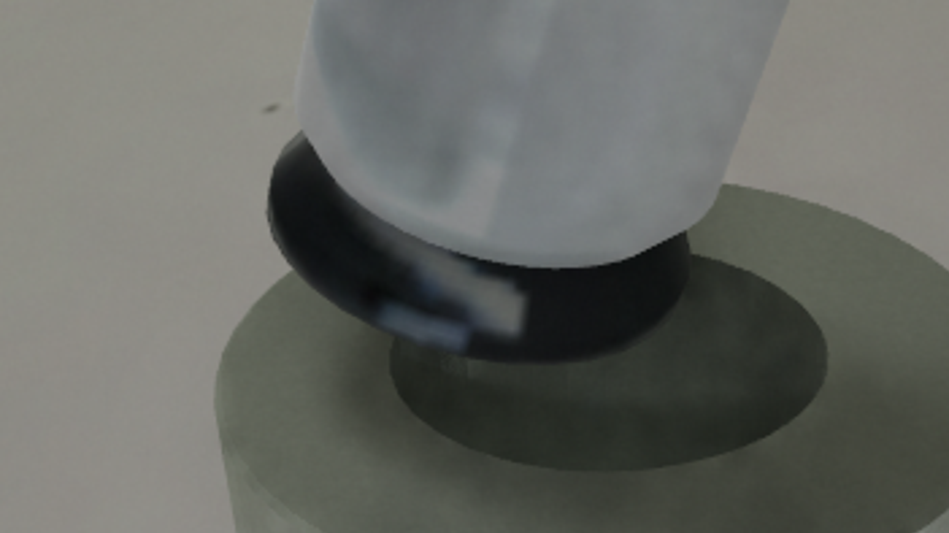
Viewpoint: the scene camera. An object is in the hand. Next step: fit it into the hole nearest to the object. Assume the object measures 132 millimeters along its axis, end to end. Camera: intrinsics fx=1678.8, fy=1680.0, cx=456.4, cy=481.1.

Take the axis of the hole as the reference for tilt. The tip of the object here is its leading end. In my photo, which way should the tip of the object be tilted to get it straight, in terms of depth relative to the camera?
Toward the camera
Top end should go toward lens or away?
away
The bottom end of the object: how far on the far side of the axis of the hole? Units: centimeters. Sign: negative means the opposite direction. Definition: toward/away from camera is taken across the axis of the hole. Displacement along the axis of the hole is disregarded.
0.42
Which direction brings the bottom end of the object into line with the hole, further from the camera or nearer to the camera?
nearer
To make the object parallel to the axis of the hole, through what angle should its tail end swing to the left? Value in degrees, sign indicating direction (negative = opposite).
15.0
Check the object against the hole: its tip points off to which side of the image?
Left
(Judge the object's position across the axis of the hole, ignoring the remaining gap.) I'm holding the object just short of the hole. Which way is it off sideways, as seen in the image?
Left.
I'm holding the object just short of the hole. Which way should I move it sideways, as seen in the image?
Right.
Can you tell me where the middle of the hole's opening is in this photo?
[605, 348]
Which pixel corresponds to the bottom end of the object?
[477, 235]
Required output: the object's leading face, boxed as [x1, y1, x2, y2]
[266, 125, 682, 364]
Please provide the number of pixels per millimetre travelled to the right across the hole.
9.6
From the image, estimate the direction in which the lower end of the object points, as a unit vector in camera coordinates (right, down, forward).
[-0.20, 0.74, 0.64]
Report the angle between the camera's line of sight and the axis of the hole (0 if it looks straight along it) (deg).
58.1
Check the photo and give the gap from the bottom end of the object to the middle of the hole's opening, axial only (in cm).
1.16
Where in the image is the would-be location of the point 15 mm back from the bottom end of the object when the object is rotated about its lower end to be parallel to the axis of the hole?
[469, 98]
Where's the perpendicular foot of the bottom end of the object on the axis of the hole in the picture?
[605, 250]
